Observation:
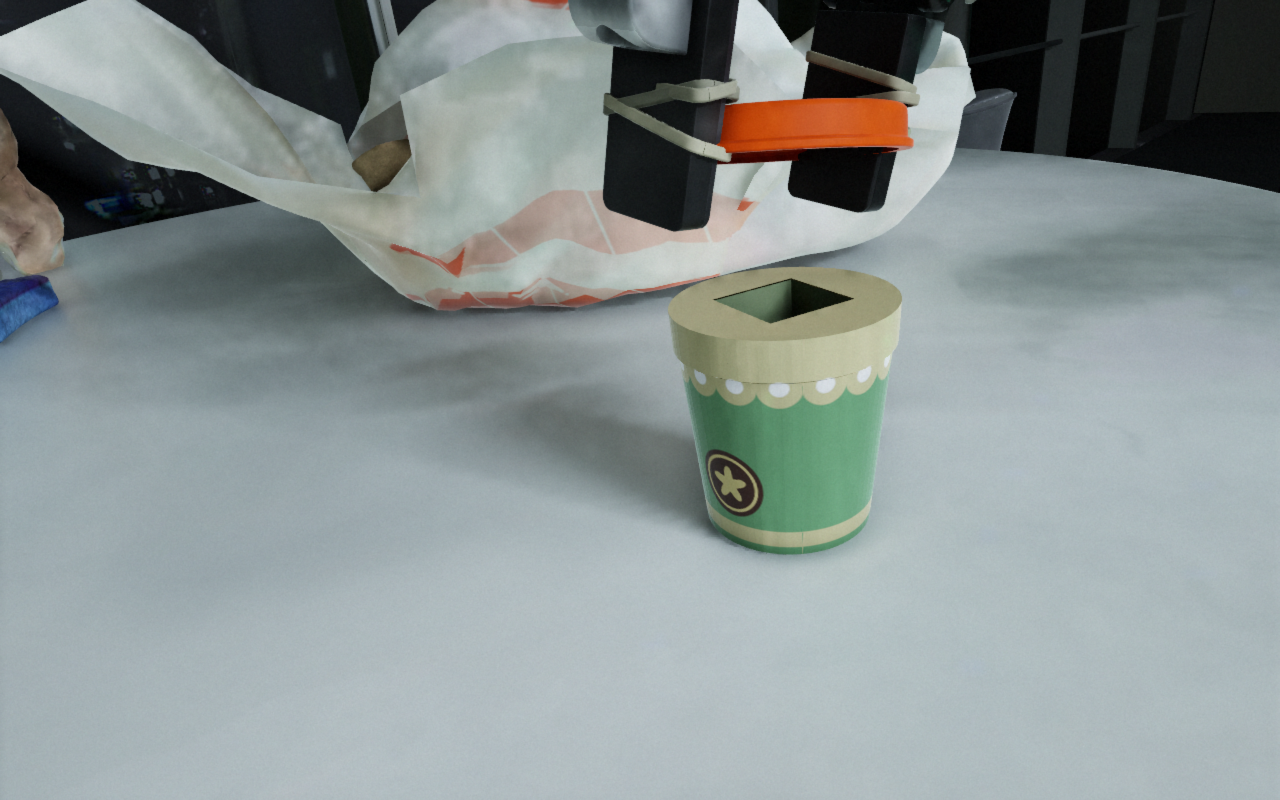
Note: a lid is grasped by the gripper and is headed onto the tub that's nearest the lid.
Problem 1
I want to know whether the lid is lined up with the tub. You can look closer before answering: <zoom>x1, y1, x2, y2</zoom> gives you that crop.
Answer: <zoom>610, 10, 1090, 490</zoom>
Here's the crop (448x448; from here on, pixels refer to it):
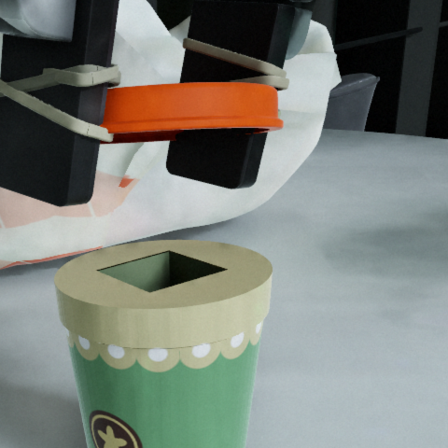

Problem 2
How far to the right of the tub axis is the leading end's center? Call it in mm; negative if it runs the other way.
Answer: -1

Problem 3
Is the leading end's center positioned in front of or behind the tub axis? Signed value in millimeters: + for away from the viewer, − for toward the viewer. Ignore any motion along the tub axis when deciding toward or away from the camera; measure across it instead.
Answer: 3

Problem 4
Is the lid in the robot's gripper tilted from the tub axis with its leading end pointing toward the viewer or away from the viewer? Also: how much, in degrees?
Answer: toward, 11°

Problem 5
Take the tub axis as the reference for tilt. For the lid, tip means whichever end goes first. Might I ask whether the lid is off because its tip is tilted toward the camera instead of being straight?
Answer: Yes

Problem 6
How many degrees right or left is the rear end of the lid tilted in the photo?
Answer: 2° right.

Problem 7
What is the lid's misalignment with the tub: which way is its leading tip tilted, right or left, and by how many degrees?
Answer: Left, 2 degrees

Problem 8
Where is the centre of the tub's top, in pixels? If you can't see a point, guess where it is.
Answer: (160, 269)

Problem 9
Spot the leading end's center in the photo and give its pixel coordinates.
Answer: (149, 137)

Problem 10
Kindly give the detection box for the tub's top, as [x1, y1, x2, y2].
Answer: [54, 239, 273, 308]

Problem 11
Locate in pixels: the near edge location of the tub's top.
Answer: (161, 308)

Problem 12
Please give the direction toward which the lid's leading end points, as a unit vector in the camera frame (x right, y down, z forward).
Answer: [0.05, 0.97, 0.26]

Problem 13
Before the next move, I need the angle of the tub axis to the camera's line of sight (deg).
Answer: 72°

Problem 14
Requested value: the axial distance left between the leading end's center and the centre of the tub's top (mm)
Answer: 28 mm

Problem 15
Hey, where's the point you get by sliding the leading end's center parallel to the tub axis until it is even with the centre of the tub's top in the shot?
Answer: (153, 265)
